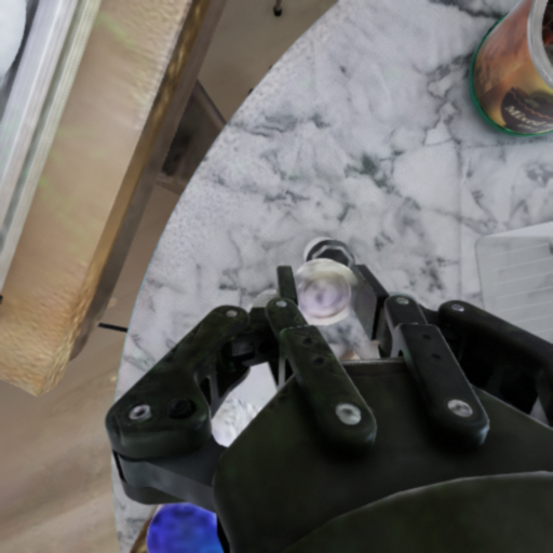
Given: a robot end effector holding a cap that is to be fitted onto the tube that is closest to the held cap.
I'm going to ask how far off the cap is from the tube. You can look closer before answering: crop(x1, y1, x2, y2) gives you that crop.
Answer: crop(260, 230, 370, 340)
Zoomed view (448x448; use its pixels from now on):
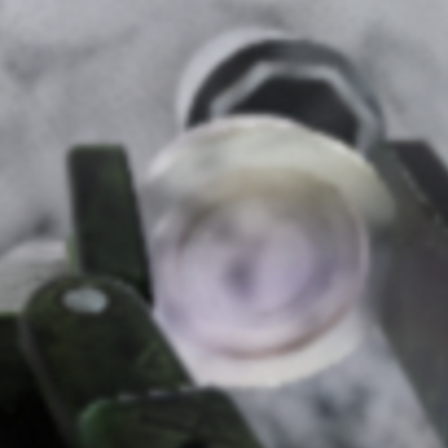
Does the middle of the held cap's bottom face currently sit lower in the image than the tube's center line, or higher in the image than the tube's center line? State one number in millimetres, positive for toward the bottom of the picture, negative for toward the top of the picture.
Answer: 8
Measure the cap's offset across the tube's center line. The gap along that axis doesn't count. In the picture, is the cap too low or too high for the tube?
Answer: It's too low in the picture.
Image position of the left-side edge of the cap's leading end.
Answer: (130,219)
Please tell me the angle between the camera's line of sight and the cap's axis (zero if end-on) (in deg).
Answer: 29°
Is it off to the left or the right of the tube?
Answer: left
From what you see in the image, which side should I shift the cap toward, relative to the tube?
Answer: The right
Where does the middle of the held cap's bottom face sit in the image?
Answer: (242,216)
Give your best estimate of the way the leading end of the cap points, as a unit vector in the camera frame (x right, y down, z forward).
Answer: [-0.02, -0.45, 0.89]
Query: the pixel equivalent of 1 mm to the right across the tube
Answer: 7.6
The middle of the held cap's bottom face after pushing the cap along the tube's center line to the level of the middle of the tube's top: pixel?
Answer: (238,205)
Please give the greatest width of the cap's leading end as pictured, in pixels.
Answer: 226 px
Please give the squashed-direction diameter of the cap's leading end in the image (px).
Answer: 195 px
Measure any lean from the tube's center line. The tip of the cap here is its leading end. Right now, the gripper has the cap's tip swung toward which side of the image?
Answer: Left
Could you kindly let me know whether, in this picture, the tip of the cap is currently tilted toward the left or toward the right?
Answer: The tip is tilted toward the left.
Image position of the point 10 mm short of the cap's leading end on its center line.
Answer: (254,255)
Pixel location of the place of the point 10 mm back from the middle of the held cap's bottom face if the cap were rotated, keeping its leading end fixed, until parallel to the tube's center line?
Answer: (247,229)
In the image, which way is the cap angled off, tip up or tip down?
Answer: Tip up
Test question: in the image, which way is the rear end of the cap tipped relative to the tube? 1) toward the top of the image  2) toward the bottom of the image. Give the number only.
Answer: 2
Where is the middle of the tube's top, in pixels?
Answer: (293,149)
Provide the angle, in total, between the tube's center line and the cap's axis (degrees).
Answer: 20°
